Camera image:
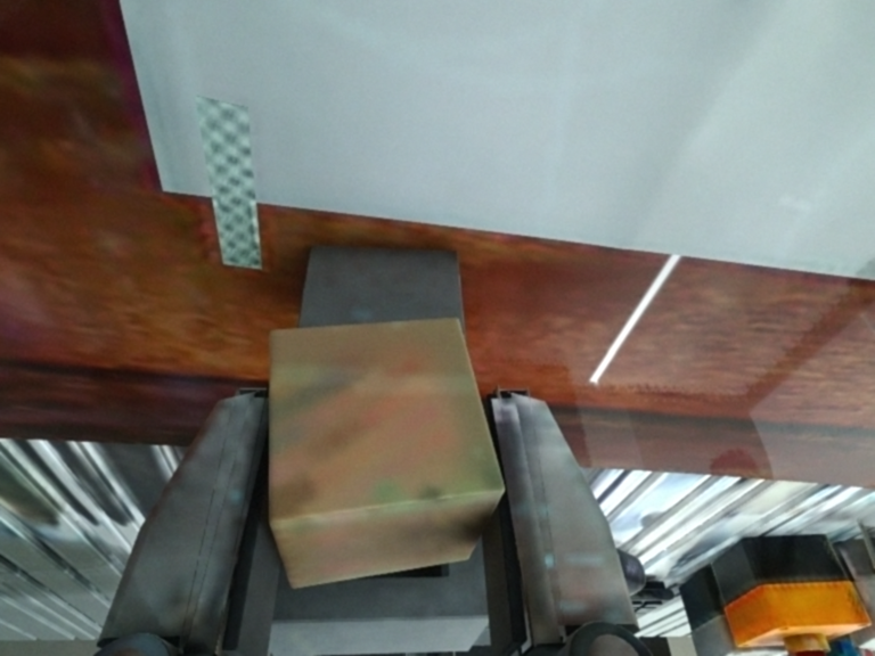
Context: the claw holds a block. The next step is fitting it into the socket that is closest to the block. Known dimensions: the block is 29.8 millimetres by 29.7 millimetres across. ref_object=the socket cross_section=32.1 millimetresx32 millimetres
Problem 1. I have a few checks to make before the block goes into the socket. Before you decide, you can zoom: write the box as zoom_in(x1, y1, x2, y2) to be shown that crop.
zoom_in(190, 236, 610, 656)
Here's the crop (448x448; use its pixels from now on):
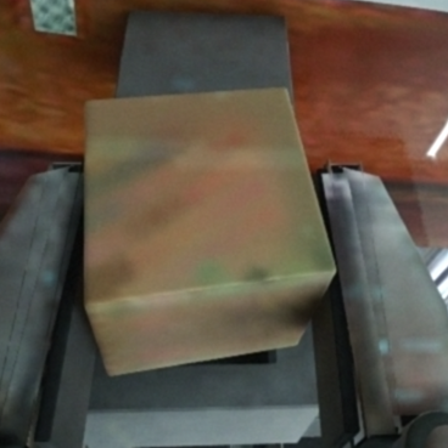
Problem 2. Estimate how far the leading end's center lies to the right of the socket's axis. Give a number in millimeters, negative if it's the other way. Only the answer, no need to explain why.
-0.8
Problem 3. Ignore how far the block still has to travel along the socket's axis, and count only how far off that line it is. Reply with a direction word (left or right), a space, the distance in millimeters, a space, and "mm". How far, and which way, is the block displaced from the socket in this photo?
left 0.8 mm
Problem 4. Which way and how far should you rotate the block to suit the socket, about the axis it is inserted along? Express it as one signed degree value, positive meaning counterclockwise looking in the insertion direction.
-9°
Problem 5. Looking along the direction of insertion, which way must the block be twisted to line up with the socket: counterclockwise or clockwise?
clockwise
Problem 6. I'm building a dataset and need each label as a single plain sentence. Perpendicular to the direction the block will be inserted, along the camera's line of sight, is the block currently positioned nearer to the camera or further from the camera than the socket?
It is positioned nearer to the camera.
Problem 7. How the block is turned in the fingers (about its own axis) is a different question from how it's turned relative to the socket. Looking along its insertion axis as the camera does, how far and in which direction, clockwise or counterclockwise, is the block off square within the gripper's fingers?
It's 9° counterclockwise off square in the fingers.
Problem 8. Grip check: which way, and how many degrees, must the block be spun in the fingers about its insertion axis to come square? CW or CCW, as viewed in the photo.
CW 9°
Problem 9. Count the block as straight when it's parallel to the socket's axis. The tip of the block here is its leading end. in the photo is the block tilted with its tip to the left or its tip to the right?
left
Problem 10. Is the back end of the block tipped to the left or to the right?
right
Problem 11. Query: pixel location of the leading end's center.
(195, 270)
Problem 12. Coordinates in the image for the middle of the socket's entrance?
(199, 286)
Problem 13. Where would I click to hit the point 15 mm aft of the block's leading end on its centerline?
(197, 230)
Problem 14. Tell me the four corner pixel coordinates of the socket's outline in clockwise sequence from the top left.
(132, 218), (269, 219), (277, 363), (114, 366)
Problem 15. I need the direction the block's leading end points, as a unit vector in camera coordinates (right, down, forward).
[-0.12, 0.63, 0.77]
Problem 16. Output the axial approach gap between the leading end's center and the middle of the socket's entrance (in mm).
27.0
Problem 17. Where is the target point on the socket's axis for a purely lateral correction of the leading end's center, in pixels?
(200, 227)
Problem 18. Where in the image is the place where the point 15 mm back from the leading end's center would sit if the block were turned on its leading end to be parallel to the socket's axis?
(195, 229)
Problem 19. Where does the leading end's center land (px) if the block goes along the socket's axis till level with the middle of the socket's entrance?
(195, 323)
